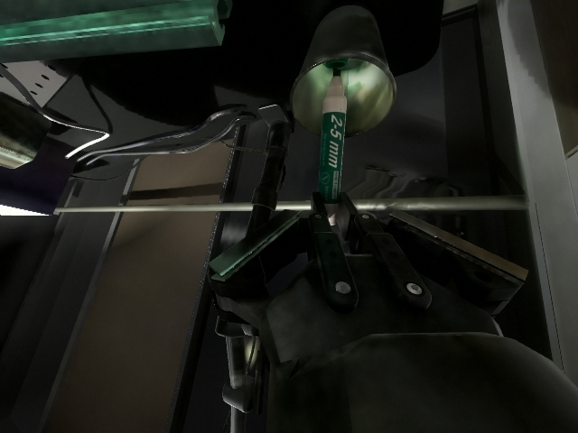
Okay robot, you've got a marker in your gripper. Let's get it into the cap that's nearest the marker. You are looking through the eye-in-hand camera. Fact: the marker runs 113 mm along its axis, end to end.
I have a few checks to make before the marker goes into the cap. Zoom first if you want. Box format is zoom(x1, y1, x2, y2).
zoom(280, 40, 380, 140)
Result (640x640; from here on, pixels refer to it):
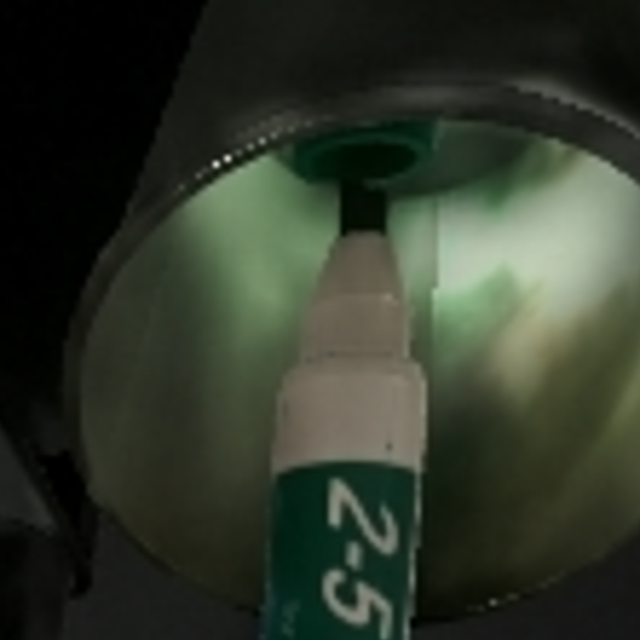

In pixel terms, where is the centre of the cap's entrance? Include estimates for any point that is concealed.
(362, 162)

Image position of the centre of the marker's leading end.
(360, 180)

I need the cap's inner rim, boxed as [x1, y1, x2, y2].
[307, 141, 418, 182]

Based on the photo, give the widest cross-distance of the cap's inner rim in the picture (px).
111

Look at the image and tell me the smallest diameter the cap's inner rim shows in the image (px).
40

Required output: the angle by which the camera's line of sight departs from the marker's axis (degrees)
67

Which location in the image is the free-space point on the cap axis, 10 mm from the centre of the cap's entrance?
(357, 263)

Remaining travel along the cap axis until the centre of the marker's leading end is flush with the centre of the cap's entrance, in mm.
3.6 mm

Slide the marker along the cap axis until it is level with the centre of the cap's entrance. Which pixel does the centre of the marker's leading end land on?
(362, 142)

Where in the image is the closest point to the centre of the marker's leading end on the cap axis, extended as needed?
(360, 199)

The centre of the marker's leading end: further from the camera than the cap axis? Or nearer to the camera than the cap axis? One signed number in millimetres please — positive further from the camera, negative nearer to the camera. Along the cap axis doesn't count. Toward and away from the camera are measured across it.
-6.0

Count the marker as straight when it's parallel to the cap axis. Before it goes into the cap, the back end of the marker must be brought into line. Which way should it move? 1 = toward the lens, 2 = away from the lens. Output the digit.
2

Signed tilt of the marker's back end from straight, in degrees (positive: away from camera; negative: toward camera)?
-6°
